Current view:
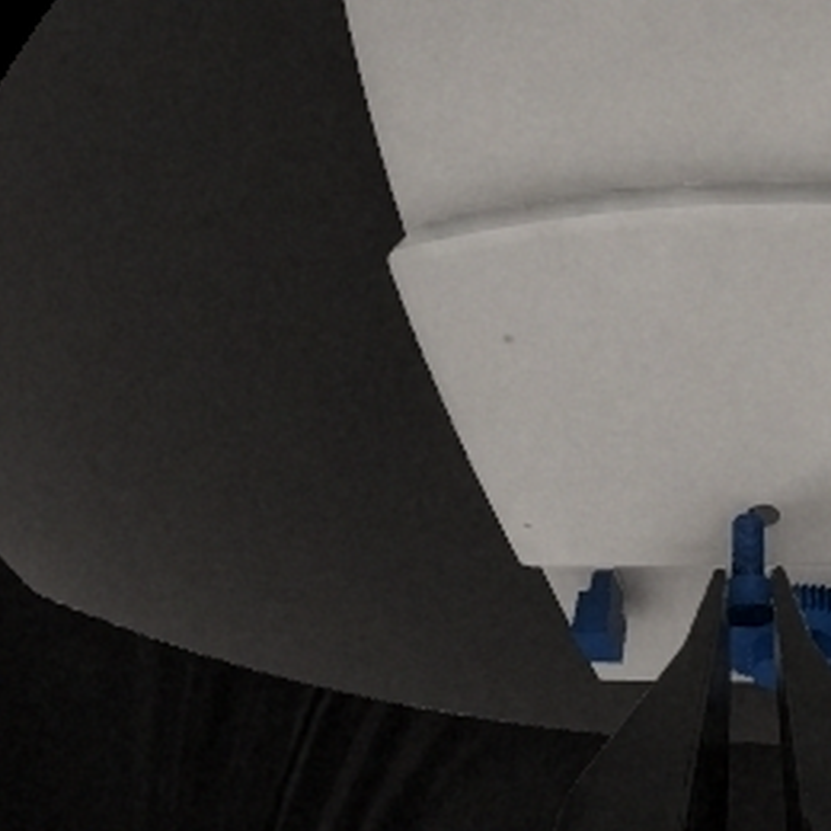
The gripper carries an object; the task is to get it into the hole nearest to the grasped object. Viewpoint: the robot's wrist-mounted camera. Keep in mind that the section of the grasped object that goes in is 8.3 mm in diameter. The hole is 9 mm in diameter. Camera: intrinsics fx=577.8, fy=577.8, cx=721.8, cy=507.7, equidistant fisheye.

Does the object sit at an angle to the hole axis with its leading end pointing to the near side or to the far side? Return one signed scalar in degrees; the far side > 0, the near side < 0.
-2
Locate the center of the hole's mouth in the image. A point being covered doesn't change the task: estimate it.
[762, 516]
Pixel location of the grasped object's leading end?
[748, 522]
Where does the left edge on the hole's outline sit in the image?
[745, 516]
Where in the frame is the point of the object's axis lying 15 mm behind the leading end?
[748, 569]
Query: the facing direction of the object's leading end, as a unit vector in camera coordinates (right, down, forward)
[0.02, -0.77, 0.64]
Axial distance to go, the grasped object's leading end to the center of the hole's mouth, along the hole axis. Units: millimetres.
0.6 mm
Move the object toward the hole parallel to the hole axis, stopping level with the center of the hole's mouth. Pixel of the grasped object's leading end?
[748, 520]
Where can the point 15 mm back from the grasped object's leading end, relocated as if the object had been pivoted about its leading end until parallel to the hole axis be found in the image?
[748, 567]
